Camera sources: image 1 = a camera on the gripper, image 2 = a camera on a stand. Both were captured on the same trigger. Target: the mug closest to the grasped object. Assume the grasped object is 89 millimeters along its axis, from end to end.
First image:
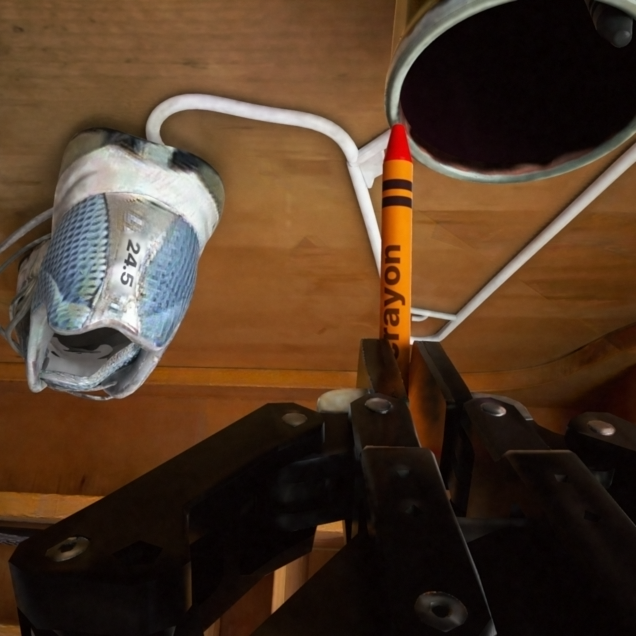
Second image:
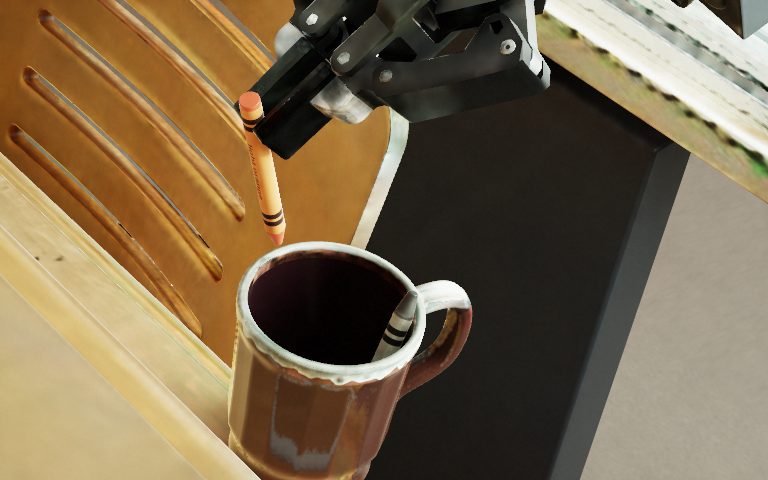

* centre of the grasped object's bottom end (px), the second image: [278, 242]
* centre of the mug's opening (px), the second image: [332, 303]
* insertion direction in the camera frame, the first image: [0.06, -0.91, 0.42]
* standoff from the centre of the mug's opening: 6.5 mm
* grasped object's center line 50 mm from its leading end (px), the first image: [395, 305]
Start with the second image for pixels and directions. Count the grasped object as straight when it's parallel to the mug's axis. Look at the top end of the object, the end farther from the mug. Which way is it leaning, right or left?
Left
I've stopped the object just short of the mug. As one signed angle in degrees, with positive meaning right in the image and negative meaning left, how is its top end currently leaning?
-13°
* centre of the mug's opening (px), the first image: [521, 103]
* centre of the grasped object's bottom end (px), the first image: [398, 125]
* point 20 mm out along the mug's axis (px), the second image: [340, 265]
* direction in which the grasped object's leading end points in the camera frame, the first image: [0.03, -0.99, 0.10]
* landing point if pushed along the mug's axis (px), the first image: [398, 107]
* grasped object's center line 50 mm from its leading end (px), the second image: [262, 165]
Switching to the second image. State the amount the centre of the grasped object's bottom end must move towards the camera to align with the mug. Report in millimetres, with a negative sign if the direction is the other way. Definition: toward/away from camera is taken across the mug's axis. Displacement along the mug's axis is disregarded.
21.4
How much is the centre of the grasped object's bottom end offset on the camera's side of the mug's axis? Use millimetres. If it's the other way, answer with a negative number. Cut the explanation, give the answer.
-21.4
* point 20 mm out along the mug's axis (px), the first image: [526, 162]
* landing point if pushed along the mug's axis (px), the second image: [276, 254]
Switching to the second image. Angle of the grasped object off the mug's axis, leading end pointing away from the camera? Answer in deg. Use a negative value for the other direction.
15
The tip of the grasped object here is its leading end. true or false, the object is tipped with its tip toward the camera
false
